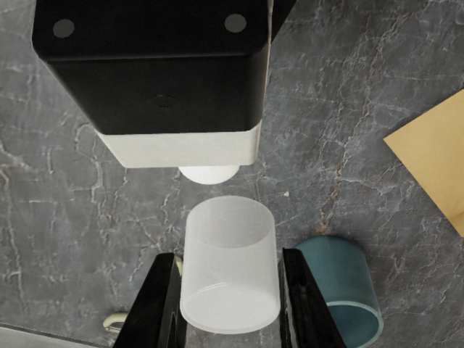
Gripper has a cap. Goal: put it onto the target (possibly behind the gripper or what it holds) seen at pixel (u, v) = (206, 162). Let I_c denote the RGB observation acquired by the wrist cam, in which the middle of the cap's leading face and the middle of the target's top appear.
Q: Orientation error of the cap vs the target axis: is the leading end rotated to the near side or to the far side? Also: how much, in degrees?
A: near side, 8 degrees
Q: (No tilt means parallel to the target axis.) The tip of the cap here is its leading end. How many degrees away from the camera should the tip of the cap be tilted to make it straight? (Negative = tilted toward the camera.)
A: 8°
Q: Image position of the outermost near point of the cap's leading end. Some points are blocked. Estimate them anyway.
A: [232, 195]
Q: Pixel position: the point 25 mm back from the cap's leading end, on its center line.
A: [230, 302]
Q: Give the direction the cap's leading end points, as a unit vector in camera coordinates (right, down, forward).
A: [0.00, -0.72, 0.69]
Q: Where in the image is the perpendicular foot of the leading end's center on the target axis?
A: [201, 224]
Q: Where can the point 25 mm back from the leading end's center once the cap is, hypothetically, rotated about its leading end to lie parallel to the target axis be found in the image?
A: [229, 295]
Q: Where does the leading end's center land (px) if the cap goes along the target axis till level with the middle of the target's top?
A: [231, 161]
